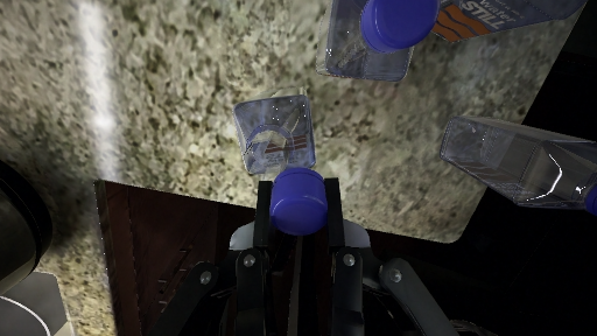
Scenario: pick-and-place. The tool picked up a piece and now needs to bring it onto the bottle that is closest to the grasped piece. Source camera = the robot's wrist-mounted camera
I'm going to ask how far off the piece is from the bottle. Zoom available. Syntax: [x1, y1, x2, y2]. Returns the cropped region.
[200, 80, 390, 270]
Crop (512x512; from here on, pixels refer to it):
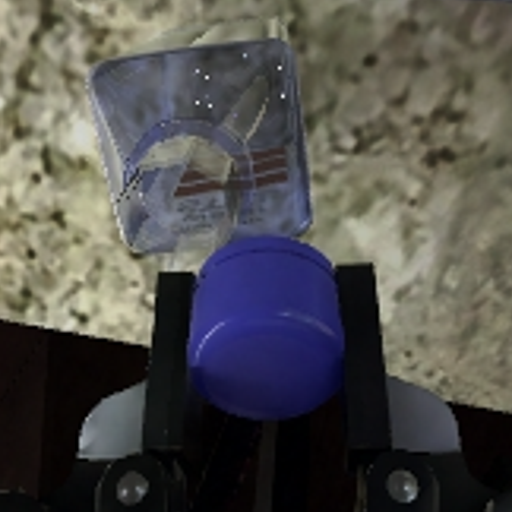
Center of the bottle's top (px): (177, 215)
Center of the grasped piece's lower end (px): (267, 294)
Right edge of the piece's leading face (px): (339, 304)
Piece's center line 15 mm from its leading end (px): (267, 346)
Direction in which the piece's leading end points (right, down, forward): [0.00, -0.60, 0.80]
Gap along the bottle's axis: 4.8 mm
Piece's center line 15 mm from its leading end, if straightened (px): (266, 329)
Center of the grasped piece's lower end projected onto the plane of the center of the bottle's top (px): (267, 284)
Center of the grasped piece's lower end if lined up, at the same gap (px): (174, 223)

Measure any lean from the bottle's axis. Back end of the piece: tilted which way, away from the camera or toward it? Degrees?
Away from the camera, 15°

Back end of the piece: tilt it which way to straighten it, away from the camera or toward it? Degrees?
Toward the camera, 15°

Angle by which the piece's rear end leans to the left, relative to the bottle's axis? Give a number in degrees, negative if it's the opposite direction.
-4

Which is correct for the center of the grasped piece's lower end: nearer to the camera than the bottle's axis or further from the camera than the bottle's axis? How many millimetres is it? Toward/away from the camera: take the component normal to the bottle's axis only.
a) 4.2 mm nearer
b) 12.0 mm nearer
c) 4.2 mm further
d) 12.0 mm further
d

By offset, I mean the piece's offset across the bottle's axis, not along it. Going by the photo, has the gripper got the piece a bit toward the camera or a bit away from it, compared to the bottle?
A bit away from the camera, 12.0 mm.
